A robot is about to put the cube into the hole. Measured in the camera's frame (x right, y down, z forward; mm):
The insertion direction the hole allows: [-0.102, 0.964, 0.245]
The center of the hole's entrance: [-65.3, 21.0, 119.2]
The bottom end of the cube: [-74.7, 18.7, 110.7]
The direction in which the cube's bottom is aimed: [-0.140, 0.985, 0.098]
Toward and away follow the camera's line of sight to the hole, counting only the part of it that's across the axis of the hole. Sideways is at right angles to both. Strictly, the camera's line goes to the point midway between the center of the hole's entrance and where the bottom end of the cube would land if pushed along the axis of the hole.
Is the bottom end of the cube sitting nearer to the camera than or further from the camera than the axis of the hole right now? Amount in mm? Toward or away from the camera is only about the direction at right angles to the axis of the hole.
Nearer, 1.4 mm
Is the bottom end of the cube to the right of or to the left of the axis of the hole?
Left
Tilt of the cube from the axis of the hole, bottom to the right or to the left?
Left
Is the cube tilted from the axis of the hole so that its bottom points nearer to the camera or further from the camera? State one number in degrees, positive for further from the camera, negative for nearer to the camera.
-6
